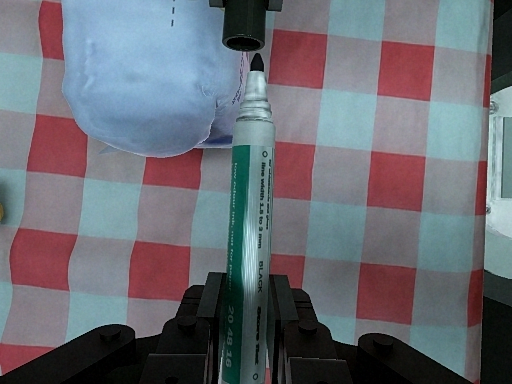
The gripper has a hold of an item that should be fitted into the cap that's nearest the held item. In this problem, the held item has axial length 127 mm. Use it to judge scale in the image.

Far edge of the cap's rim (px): x=243, y=50
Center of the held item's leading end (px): x=257, y=53
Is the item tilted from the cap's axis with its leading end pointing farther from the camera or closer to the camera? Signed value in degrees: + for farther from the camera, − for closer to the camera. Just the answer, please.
1
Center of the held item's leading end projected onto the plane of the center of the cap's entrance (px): x=258, y=42
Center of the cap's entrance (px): x=243, y=44
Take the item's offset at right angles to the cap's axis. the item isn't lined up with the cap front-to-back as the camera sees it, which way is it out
forward, toward the camera
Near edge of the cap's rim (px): x=243, y=37
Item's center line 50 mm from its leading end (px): x=251, y=187
